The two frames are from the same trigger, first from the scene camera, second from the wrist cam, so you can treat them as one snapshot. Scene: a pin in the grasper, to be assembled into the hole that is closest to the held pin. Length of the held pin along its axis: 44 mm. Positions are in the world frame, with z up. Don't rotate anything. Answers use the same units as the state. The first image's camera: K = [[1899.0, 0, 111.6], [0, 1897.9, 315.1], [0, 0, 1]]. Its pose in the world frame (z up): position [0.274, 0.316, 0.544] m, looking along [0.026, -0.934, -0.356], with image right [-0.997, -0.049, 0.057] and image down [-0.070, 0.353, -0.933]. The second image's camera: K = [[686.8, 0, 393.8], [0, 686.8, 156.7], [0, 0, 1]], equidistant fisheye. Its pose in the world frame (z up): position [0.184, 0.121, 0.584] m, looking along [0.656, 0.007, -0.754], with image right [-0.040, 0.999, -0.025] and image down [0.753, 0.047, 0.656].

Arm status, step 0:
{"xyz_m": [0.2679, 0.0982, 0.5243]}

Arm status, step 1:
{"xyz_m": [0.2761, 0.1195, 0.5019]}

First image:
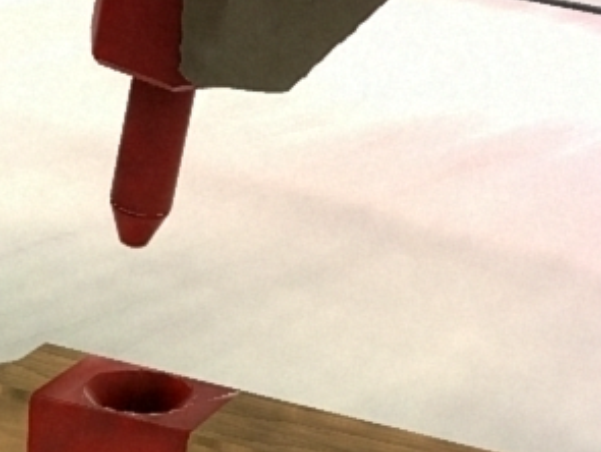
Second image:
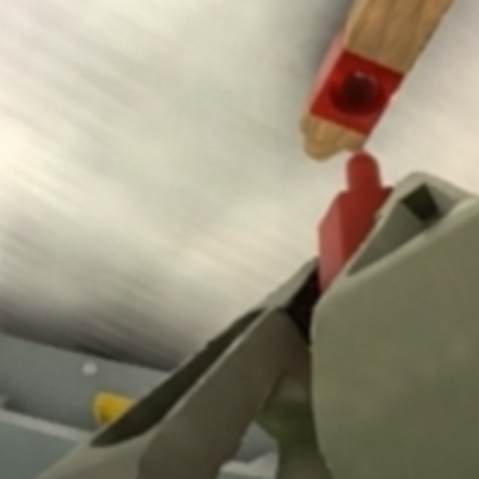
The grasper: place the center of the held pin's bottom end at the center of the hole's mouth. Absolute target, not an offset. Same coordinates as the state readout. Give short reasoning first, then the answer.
Now at [0.2761, 0.1195, 0.5019]
Move by [-0.0017, -0.0020, -0.0188]
x: 0.2761 - 0.0017 = 0.2744
y: 0.1195 - 0.0020 = 0.1175
z: 0.5019 - 0.0188 = 0.4831
Final answer: [0.2744, 0.1175, 0.4831]

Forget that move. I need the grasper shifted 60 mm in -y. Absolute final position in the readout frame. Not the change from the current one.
[0.2761, 0.0595, 0.5019]
